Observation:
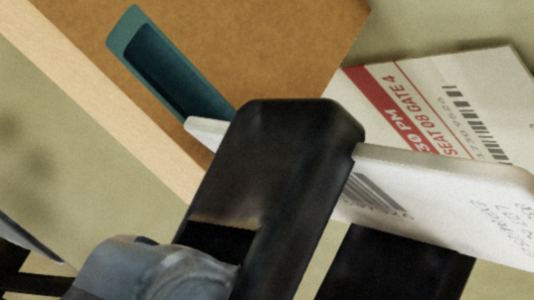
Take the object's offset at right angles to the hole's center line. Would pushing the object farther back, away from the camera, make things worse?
Yes
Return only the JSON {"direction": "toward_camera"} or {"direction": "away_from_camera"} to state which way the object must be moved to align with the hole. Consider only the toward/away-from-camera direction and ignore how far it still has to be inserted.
{"direction": "toward_camera"}
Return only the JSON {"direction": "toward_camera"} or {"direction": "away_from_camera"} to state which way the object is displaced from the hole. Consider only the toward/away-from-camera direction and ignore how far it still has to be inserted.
{"direction": "away_from_camera"}
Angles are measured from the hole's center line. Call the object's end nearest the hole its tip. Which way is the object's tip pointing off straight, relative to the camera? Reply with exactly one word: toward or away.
away
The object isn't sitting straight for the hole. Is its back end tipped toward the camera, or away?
Toward
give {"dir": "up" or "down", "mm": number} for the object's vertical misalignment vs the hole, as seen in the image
{"dir": "down", "mm": 11.4}
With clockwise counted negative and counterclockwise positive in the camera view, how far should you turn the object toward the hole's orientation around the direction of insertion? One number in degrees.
-6°
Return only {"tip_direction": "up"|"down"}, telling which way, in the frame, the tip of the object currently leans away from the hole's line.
{"tip_direction": "up"}
